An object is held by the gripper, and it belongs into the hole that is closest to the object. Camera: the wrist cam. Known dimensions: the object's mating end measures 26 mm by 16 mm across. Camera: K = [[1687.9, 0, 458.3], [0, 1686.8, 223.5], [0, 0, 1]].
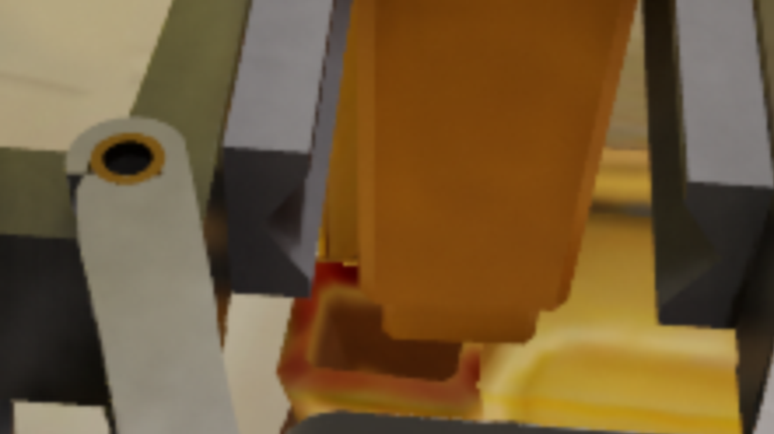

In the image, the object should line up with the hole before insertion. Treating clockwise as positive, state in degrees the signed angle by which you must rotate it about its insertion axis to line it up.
+8°

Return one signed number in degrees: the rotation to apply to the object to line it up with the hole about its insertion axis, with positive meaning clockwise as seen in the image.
8

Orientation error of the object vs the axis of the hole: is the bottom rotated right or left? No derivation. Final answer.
left

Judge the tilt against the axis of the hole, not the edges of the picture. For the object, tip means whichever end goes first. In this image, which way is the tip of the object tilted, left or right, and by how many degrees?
Left, 8 degrees

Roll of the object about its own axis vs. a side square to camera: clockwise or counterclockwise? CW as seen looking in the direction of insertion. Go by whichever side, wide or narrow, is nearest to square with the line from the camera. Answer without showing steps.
counterclockwise

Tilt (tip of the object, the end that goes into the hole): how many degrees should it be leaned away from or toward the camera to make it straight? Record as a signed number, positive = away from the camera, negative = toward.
-2°

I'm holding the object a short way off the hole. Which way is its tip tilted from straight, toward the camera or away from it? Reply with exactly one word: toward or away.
away

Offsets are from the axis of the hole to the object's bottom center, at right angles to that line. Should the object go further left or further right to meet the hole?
left

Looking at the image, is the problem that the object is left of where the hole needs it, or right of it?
It's right of it.
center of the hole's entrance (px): (387, 330)
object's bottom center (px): (459, 299)
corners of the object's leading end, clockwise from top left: (387, 255), (534, 262), (534, 345), (382, 338)
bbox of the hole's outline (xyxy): [302, 279, 471, 384]
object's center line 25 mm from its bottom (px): (467, 230)
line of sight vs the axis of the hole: 27°
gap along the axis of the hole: 4.9 mm
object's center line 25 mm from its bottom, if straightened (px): (445, 229)
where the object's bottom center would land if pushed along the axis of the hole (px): (462, 312)
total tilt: 8°
